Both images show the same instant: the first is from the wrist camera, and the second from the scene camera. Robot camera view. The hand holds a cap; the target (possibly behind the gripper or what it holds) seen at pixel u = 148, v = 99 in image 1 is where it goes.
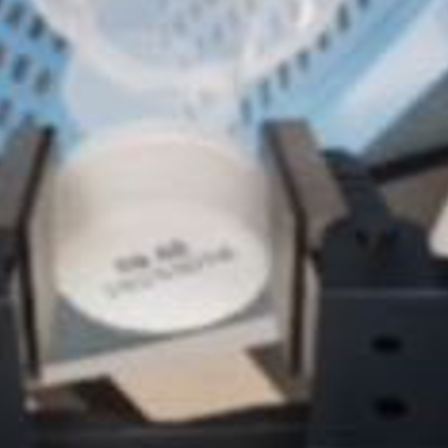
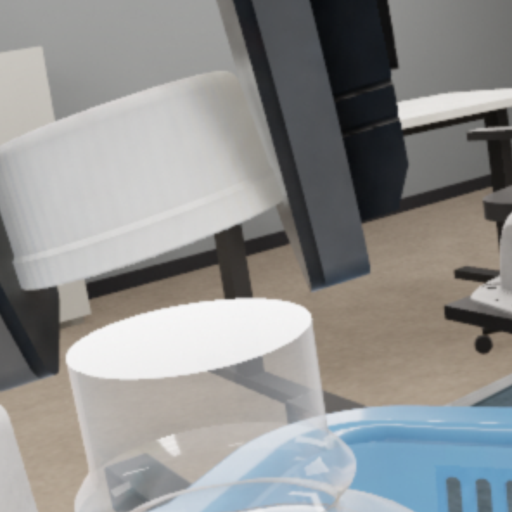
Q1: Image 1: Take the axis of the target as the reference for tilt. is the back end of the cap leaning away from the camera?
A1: yes
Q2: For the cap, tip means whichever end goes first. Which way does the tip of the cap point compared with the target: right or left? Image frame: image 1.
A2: Left
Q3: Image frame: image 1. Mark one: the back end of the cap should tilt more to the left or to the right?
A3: left
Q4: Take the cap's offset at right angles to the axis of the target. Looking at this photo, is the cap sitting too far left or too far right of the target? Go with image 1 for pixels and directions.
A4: It's sitting too far right.
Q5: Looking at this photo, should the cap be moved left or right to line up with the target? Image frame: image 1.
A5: It should be moved left.
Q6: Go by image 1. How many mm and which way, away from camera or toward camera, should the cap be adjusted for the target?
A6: 9.7 mm toward the camera.
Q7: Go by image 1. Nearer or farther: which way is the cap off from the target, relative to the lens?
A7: Farther
